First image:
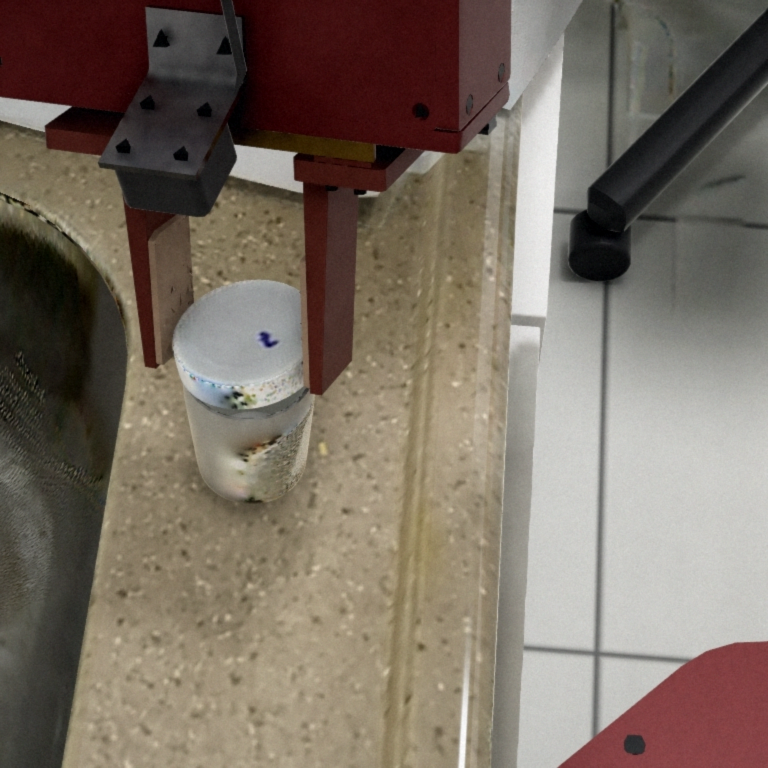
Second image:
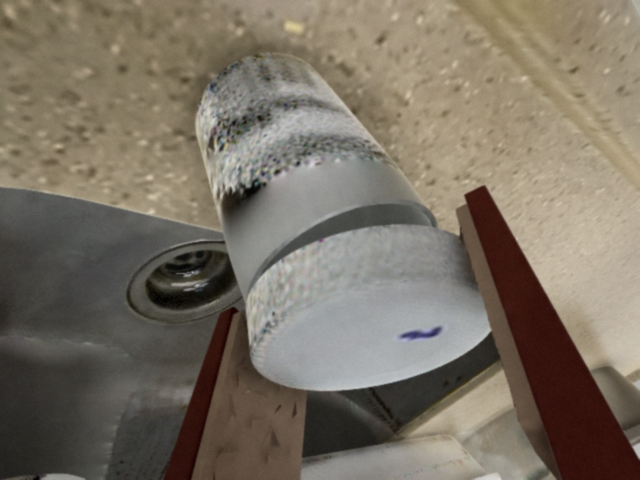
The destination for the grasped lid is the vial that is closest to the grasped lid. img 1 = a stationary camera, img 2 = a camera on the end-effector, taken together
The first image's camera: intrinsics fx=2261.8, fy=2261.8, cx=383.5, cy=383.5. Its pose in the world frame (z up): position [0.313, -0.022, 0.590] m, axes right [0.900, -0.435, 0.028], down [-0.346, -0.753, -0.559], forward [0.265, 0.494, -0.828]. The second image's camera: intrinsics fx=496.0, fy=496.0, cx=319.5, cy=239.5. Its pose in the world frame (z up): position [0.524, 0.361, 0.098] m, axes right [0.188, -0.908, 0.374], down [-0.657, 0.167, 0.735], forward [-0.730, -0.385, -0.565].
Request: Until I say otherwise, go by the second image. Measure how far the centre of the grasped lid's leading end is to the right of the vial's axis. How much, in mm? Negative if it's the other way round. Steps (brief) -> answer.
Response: Leading end at [364, 296], vial at [346, 275]
Gap along the axis ≈ 5.4 mm
Pushed straight on, it lands at [352, 272]
Its miss has a component of 5.8 px right
Scale that way ≈ 5.33 px/mm
Offset = 5.8 / 5.33 = 1.1 mm
Answer: 1.1
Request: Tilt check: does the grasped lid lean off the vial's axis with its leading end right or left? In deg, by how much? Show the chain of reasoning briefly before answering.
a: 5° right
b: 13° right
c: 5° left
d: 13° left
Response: Leading end at [364, 296]
10 mm back along its center line: [376, 347]
If it were straight, that would be at [389, 342]
The difference has a component of 13.3 px left
At about 5.88 px/mm, that's 13.3 / 5.88 = 2.3 mm
Its back end leans asin(2.3 / 10) = 13° that way, so its leading end points right
Answer: b
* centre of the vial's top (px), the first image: [248, 363]
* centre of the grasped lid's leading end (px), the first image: [251, 355]
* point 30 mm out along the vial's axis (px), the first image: [246, 302]
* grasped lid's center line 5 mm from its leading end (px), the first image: [248, 342]
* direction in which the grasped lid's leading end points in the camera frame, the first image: [0.14, 0.68, 0.72]
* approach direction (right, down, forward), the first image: [-0.03, 0.56, 0.83]
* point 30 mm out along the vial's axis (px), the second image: [425, 427]
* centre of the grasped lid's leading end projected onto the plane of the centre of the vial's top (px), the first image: [251, 365]
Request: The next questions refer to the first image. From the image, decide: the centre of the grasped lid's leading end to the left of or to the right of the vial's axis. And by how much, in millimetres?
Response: right, 0.8 mm
